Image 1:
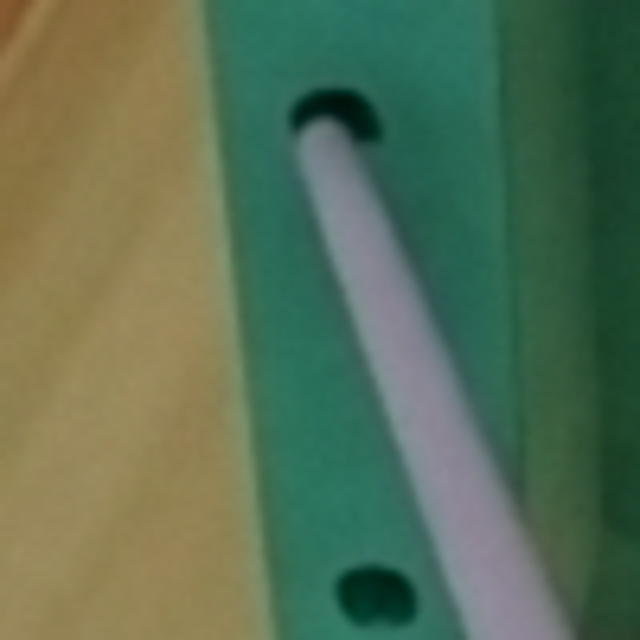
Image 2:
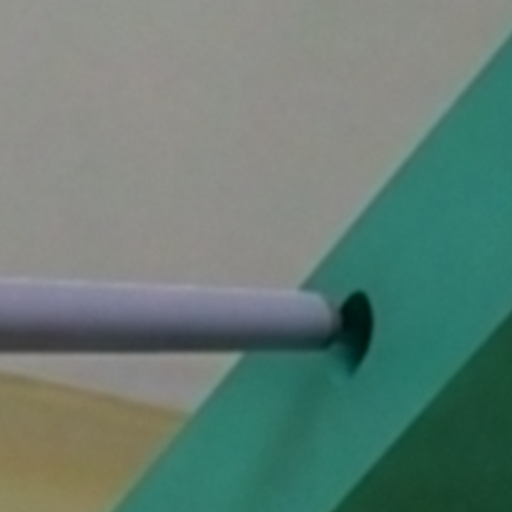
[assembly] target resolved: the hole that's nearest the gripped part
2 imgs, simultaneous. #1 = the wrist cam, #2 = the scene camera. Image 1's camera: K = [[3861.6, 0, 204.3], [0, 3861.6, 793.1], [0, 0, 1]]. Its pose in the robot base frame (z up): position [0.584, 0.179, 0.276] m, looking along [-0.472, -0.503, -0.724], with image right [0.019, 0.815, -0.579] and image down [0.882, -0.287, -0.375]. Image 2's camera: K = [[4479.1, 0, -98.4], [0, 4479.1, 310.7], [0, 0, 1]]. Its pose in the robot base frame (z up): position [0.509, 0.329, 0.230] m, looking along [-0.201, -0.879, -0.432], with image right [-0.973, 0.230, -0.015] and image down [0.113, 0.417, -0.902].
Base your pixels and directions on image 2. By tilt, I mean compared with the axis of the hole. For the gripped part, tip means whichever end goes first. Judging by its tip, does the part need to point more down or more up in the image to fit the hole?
down

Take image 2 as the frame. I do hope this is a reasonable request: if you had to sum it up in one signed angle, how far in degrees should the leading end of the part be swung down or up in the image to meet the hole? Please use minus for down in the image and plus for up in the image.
-10°

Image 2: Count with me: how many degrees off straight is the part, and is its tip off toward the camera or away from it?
19 degrees, away from the camera.

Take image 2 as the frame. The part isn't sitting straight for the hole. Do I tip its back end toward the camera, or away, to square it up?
Away
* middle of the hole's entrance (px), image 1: [336, 128]
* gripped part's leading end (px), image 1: [322, 142]
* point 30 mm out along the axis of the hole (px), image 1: [251, 384]
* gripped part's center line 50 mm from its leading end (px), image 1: [467, 502]
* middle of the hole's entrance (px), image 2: [349, 337]
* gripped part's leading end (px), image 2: [323, 322]
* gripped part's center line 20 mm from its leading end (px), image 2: [106, 318]
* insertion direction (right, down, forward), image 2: [0.90, 0.24, 0.35]
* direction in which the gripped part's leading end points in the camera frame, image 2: [0.78, 0.01, 0.63]
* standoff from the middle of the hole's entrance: 2.1 mm
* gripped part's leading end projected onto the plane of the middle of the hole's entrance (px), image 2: [349, 330]
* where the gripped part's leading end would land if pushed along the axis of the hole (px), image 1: [328, 125]
